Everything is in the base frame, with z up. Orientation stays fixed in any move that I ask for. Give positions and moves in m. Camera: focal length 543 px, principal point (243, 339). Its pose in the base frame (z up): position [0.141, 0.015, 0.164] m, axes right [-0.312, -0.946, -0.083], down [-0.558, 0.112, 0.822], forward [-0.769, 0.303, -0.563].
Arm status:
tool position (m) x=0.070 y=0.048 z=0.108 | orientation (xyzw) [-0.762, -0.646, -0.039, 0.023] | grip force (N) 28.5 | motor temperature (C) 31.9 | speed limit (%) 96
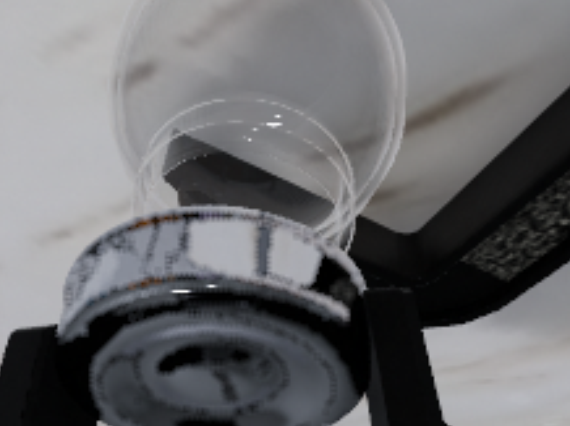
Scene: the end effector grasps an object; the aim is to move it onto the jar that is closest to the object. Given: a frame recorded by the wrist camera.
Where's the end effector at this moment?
x=0.070 y=0.048 z=0.108
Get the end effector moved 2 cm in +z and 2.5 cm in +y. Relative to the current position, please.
x=0.000 y=0.025 z=0.020
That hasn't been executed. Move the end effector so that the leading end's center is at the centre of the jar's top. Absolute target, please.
x=0.063 y=0.049 z=0.080
